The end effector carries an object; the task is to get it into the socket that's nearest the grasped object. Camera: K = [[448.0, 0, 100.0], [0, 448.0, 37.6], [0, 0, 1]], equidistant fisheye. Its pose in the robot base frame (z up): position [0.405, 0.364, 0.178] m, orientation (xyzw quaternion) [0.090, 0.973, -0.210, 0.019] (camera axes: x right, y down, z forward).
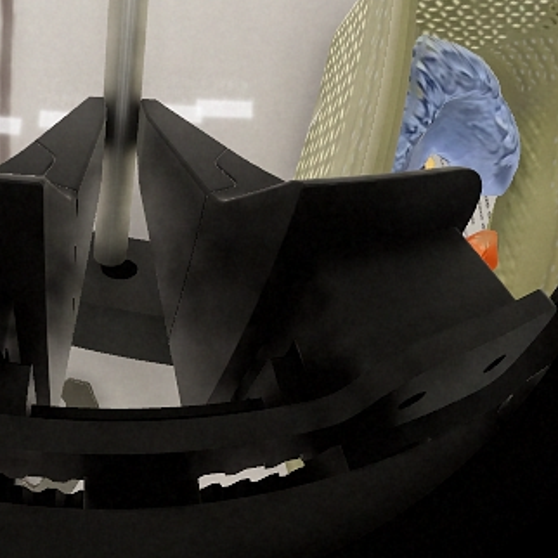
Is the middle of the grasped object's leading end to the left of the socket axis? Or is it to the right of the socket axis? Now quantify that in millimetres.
3.0 mm left
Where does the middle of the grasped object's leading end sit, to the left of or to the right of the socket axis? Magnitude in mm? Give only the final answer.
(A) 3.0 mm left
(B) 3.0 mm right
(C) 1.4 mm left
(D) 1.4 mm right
A
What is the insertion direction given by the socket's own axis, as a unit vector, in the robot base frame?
[0.24, 0.82, -0.53]
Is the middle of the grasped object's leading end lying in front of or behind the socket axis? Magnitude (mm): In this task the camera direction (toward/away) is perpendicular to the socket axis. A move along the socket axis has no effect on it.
2.6 mm behind
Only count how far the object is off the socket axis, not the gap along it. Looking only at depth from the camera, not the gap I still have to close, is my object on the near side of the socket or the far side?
It's on the far side.
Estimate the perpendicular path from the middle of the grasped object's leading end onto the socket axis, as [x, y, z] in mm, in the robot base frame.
[-2.6, 2.1, 2.1]
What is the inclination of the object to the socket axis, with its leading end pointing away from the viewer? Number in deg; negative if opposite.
1
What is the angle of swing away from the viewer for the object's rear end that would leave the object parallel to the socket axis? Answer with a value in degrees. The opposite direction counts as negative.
1
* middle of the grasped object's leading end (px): (109, 258)
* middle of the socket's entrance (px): (119, 268)
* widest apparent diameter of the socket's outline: 37 px
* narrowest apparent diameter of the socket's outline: 22 px
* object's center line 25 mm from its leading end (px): (115, 183)
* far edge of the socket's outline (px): (120, 257)
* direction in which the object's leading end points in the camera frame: [-0.05, 0.98, 0.16]
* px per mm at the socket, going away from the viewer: 2.1
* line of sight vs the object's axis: 52 deg
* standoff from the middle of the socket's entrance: 1.4 mm
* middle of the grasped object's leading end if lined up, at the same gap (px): (119, 264)
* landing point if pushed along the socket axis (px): (109, 262)
